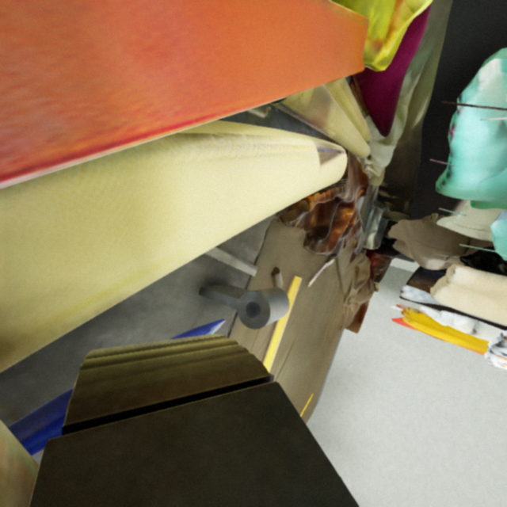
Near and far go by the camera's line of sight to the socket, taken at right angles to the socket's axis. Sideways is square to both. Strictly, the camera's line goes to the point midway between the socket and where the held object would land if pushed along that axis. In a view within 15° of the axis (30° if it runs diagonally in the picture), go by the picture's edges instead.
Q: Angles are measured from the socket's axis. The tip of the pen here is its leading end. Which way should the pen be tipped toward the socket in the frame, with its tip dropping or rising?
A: dropping
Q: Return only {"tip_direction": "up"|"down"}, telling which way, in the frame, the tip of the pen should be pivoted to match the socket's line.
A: {"tip_direction": "down"}
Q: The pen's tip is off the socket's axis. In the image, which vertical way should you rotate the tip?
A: Down
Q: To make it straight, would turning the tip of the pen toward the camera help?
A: No
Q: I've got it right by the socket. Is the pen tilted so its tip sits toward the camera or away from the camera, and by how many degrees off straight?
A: Tip toward the camera, 8°
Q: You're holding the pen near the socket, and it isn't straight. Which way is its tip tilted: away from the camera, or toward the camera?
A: toward
